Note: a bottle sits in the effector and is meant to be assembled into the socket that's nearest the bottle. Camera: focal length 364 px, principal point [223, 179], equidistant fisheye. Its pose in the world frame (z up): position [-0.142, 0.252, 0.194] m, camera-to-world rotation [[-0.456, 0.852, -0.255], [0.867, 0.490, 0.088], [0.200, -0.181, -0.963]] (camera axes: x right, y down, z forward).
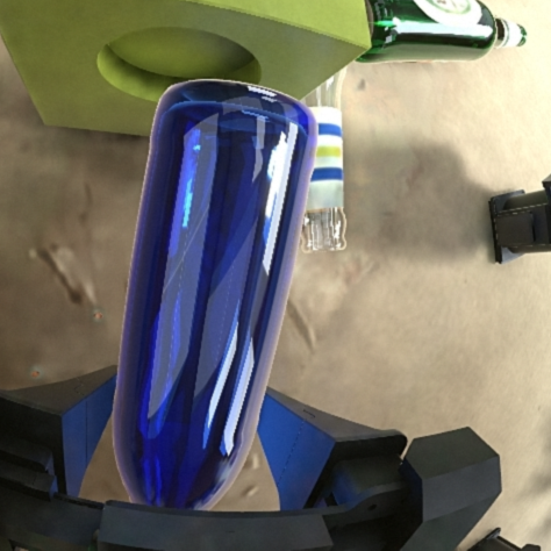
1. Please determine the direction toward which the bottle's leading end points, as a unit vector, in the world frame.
[-0.92, -0.33, 0.20]
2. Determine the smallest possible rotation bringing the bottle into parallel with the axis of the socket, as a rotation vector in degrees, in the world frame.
[5, -10, 5]
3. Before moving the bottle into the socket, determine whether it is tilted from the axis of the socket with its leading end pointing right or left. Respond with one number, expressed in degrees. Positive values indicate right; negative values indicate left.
7
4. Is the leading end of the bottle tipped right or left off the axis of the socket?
right
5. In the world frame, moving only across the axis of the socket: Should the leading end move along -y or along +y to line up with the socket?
-y
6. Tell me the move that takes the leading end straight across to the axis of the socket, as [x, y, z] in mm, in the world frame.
[10.5, -22.6, -2.8]
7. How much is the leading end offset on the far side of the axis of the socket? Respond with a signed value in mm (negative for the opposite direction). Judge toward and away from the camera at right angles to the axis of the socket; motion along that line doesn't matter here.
0.6
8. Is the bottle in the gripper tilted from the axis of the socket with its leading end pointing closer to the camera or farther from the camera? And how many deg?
closer, 11 degrees
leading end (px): [241, 100]
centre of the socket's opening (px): [178, 73]
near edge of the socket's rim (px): [174, 26]
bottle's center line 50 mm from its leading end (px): [218, 228]
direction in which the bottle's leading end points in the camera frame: [0.18, -0.98, 0.02]
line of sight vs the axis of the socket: 63 degrees
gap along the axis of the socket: 9.7 mm
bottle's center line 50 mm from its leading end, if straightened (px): [236, 231]
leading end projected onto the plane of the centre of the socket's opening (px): [242, 78]
